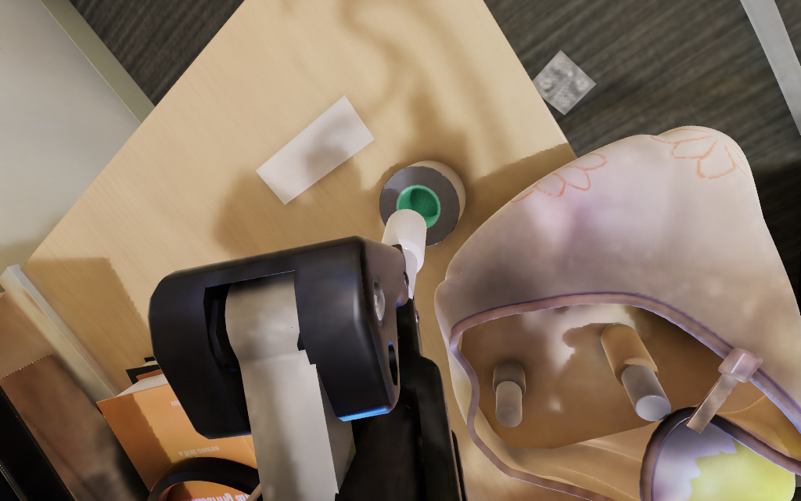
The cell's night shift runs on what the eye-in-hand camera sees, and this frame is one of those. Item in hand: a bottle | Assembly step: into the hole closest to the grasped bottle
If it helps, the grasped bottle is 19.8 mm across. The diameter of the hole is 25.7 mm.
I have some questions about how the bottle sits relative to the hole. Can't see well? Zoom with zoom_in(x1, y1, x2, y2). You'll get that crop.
zoom_in(360, 130, 490, 260)
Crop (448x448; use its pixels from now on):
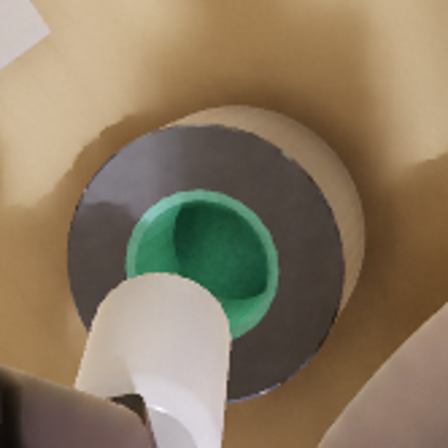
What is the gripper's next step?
Tilt the bottle's rear end 10° to the left and 12° toward the top of the picture, pivoting on its leading end. Move the bottle 8 mm to the left and 4 mm toward the bottom of the picture. Then push it straight in.
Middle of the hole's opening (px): (201, 268)
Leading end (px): (162, 332)
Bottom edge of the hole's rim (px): (200, 335)
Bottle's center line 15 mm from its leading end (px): (152, 383)
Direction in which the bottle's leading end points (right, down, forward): [0.10, -0.51, 0.85]
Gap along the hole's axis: 60 mm
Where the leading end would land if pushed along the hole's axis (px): (244, 251)
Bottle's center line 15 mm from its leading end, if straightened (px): (133, 360)
